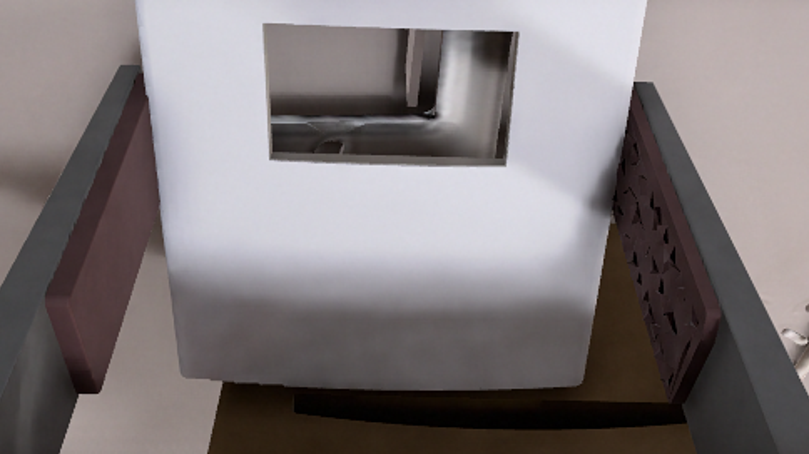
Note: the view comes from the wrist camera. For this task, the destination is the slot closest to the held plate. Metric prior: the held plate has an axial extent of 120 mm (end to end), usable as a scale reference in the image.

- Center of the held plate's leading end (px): [382, 381]
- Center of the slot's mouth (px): [496, 413]
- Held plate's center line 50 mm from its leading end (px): [388, 149]
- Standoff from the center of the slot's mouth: 3.6 mm
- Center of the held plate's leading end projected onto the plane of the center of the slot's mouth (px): [382, 393]
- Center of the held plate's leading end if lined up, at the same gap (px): [498, 401]

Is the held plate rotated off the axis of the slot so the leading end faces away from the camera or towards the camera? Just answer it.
Towards

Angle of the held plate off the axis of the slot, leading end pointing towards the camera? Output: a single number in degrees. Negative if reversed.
10

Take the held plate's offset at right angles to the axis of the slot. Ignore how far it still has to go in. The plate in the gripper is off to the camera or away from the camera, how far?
Away from the camera, 1.9 mm.
